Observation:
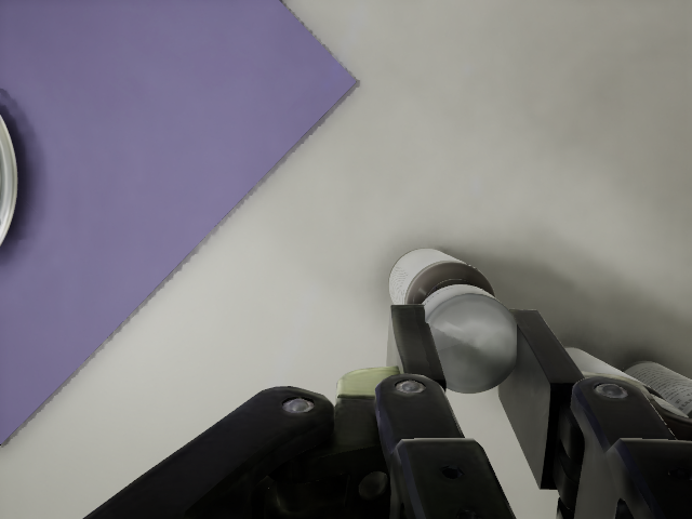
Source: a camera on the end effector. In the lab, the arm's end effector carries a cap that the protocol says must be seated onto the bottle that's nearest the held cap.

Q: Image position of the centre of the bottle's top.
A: (457, 312)
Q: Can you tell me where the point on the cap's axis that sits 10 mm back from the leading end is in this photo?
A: (468, 341)
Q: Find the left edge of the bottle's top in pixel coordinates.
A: (425, 312)
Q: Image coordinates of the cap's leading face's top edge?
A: (460, 284)
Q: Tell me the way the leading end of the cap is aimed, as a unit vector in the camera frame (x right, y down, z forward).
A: [-0.04, -0.10, 0.99]
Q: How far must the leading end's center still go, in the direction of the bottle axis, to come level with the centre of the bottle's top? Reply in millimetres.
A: Unclear when looking along the axis: about 17 to 38 mm. A side view would settle it.
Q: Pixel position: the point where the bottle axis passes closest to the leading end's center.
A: (476, 327)
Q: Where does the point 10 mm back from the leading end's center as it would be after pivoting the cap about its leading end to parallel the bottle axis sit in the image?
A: (467, 340)
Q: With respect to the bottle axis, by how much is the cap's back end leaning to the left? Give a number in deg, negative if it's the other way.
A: 0
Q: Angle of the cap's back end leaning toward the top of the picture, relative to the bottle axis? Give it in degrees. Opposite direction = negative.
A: -1
